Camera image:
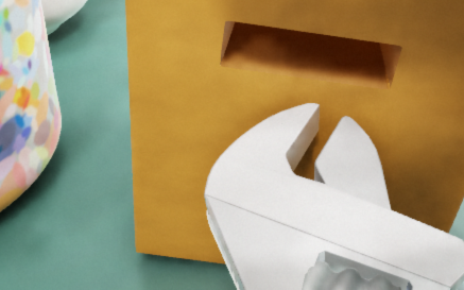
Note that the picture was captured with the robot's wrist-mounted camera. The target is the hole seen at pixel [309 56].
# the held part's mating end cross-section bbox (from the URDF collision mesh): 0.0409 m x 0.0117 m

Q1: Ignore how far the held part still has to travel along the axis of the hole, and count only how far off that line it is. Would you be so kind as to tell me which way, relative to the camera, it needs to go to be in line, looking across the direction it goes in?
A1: Toward the camera
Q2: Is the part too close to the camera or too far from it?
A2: Too far
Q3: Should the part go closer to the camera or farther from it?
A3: Closer
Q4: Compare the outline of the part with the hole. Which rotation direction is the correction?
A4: Clockwise
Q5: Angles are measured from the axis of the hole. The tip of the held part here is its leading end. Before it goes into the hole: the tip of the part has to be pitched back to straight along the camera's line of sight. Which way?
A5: Away from the lens
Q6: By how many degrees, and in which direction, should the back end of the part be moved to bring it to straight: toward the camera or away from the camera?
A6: 13°, toward the camera
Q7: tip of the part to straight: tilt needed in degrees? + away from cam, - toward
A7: +13°
